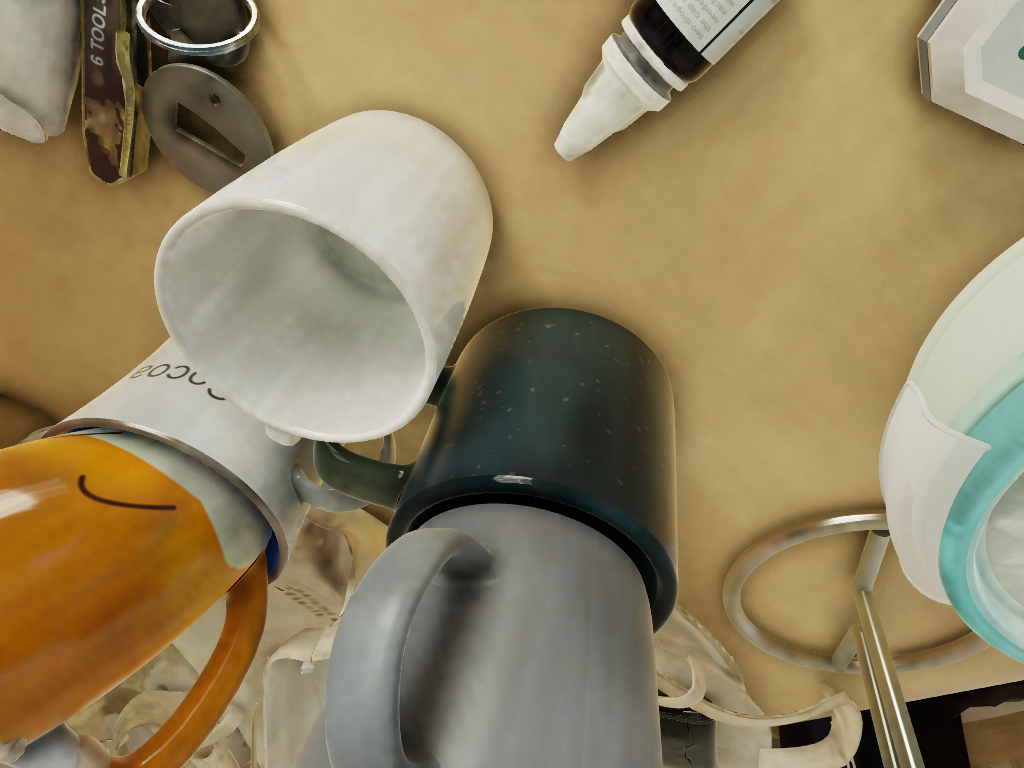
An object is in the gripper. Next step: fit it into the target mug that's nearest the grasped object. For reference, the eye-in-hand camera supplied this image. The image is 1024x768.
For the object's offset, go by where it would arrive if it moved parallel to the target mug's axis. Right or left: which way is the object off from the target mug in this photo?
It's off to the left.
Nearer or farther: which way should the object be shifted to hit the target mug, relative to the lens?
Farther
